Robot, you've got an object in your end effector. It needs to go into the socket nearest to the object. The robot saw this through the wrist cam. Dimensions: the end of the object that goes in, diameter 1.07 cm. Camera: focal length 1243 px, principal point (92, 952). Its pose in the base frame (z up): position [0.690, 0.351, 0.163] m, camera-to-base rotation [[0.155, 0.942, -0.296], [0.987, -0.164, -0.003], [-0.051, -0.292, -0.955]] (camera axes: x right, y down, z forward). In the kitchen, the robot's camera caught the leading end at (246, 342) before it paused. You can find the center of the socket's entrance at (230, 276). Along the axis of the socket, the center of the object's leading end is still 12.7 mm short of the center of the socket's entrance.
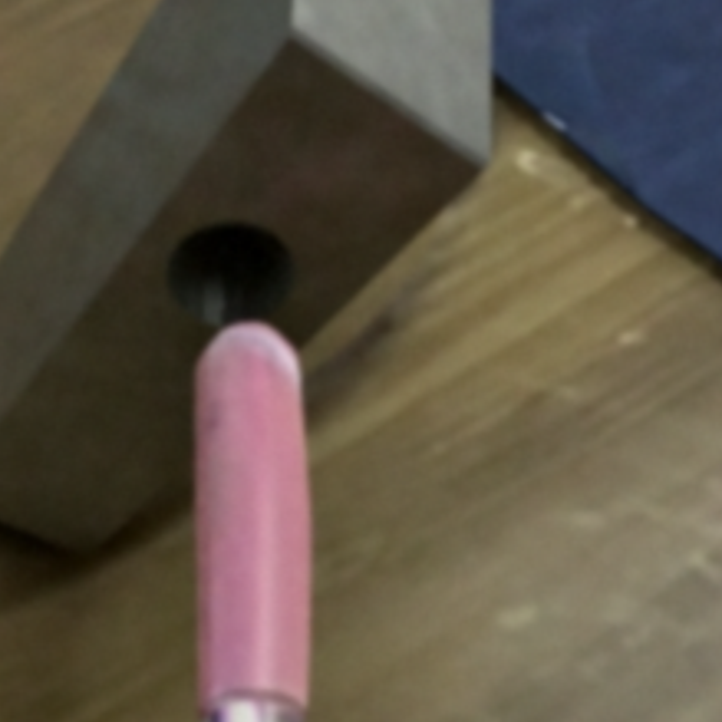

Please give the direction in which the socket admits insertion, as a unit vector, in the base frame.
[-0.97, 0.25, 0.00]
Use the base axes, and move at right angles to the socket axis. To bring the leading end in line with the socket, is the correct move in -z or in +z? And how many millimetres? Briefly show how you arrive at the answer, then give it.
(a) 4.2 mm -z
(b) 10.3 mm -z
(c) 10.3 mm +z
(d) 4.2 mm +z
Move right ≈ -2.2 mm, along [0.25, 0.97, 0.00]
Move away from the camera ≈ 4.2 mm, along [0.00, 0.00, -1.00]
z: -2.2 × 0.0 + 4.2 × -1.0 = -4.2 mm
Answer: a
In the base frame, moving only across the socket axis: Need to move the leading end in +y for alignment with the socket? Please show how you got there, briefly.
Move right ≈ -2.2 mm, along [0.25, 0.97, 0.00]
Move away from the camera ≈ 4.2 mm, along [0.00, 0.00, -1.00]
y: -2.2 × 0.97 + 4.2 × 0.0 = -2.1 mm
Answer: No
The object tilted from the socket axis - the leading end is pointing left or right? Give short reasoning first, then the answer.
Leading end at (246, 342)
30 mm back along its center line: (249, 592)
If it were straight, that would be at (228, 593)
The difference has a component of 20.7 px right
At about 10.4 px/mm, that's 20.7 / 10.4 = 2.0 mm
Its tail end leans asin(2.0 / 30) = 4° that way, so its leading end points left
Answer: Left
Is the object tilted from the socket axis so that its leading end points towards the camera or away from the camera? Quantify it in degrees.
1° away
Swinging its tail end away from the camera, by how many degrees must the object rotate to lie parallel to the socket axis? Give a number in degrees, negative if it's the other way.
1
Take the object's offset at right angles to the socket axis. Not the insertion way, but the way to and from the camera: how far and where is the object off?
4.2 mm too close to the camera
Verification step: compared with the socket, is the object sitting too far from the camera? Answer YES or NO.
NO
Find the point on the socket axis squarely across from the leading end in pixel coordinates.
(223, 371)
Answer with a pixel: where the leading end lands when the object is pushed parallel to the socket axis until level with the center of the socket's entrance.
(253, 244)
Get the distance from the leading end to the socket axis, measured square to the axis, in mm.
4.8
